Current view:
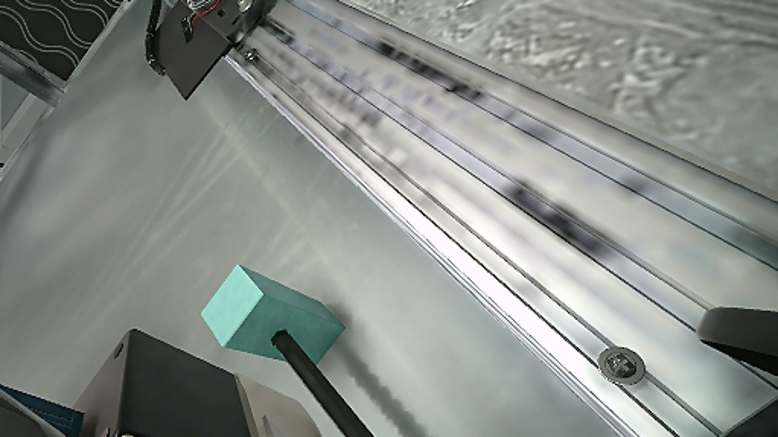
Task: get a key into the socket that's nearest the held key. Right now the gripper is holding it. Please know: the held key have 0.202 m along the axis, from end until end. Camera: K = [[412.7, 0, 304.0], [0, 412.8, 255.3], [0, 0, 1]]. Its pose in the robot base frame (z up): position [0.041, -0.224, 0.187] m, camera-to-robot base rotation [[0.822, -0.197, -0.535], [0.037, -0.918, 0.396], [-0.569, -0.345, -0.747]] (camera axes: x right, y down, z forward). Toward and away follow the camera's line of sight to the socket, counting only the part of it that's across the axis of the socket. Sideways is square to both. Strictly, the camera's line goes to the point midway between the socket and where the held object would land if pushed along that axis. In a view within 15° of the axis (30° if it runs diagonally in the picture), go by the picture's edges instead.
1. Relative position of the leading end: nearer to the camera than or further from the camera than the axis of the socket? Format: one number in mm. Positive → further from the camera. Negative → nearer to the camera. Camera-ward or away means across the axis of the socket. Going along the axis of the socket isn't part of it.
-2.7
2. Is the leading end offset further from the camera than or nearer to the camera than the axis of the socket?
Nearer
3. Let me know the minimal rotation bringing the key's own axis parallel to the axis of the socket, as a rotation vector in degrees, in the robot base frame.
[0, 0, 0]
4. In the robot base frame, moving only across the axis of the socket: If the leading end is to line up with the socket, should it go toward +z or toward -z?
-z
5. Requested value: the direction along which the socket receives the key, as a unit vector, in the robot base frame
[-0.71, 0.71, 0.00]
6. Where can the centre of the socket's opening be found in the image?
[279, 337]
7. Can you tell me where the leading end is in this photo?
[283, 341]
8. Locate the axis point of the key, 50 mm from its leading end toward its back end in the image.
[355, 432]
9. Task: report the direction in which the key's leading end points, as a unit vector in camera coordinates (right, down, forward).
[-0.55, -0.50, 0.67]
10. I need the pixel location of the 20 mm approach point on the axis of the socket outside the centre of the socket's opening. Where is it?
[304, 368]
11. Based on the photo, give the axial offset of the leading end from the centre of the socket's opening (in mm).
4.8 mm
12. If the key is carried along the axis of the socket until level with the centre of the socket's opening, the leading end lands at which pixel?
[277, 334]
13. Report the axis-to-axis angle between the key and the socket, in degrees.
1°
